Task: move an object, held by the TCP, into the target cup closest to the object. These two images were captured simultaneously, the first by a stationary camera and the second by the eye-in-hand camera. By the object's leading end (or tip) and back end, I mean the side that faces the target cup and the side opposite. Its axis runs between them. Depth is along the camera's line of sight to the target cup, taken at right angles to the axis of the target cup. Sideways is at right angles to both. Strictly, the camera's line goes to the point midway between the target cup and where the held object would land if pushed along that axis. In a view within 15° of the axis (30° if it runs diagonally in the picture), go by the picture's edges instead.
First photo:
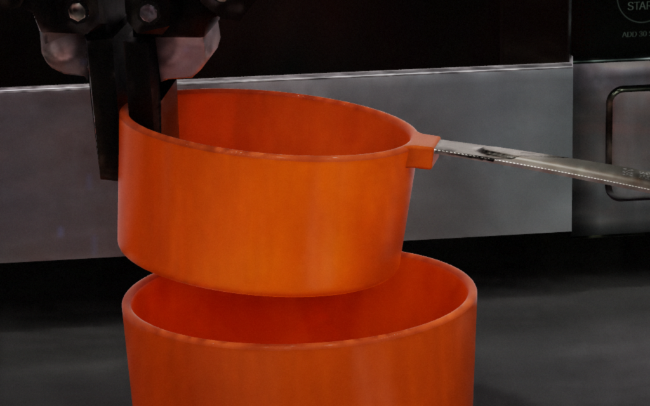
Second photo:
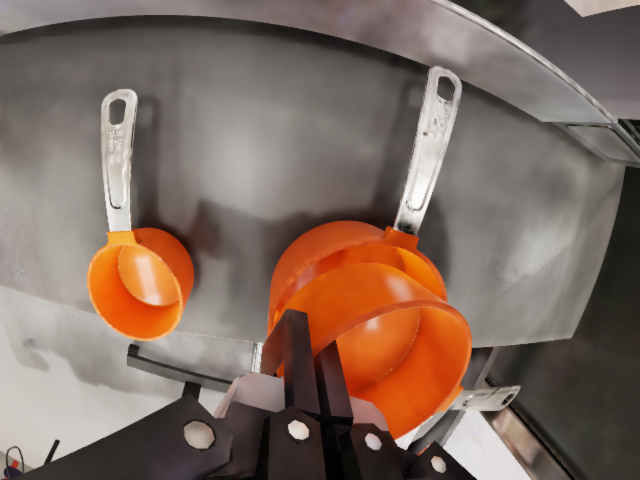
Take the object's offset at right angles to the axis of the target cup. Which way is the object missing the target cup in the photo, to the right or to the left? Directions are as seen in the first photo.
It's missing it to the left.

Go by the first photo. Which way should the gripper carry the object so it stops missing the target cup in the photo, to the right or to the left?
It should carry it to the right.

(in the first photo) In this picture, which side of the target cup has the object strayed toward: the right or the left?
It has strayed toward the left.

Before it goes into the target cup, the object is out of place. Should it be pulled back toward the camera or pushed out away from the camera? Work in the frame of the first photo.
Pulled back

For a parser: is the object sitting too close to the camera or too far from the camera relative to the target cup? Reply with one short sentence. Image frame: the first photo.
It is too far from the camera.

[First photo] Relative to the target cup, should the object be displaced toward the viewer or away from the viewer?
Toward the viewer

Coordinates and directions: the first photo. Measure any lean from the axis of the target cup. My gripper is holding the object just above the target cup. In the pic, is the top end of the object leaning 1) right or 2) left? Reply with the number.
1
